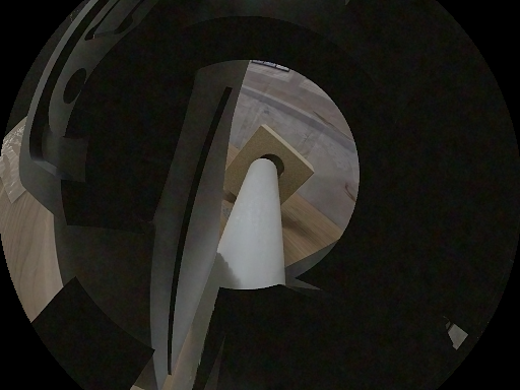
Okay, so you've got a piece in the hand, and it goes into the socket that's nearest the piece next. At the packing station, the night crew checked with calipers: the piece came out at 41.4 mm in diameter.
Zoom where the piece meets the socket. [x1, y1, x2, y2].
[200, 140, 310, 250]
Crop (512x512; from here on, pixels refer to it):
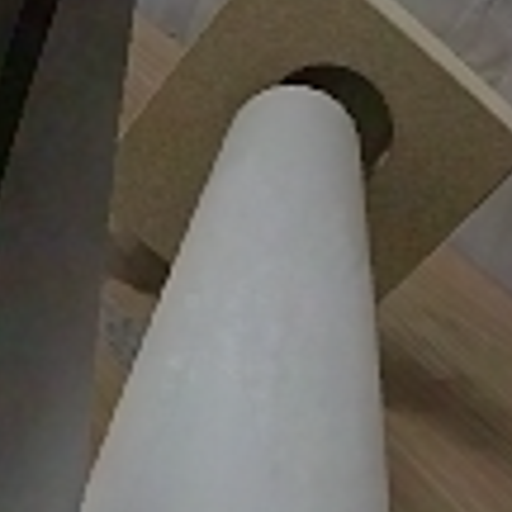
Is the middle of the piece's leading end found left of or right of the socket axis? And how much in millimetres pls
Left, 8.9 mm
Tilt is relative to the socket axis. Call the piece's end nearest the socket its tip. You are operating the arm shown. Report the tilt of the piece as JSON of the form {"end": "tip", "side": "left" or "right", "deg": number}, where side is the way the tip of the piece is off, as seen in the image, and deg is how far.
{"end": "tip", "side": "left", "deg": 8}
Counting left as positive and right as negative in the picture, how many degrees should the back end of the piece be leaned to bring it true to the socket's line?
8°
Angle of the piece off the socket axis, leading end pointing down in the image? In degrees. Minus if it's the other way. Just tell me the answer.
-1
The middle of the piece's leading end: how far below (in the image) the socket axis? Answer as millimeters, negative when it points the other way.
4.3
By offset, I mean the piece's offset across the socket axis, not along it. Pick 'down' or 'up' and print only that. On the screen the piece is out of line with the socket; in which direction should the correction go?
up
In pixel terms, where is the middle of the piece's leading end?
(292, 148)
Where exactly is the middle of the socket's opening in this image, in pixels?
(326, 129)
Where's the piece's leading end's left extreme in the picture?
(227, 148)
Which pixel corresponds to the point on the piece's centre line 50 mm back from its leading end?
(284, 207)
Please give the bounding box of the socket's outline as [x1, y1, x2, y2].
[260, 63, 393, 193]
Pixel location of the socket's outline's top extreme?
(327, 63)
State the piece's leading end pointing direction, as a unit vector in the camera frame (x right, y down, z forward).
[0.06, -0.42, 0.91]
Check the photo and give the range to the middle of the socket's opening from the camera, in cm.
27.1 cm
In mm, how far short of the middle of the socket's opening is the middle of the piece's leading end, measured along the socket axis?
Can't tell exactly at this size: roughly 3 to 31 mm. A closer look would help.
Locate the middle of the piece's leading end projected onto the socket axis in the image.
(321, 137)
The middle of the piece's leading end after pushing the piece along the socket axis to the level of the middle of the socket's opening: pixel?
(298, 140)
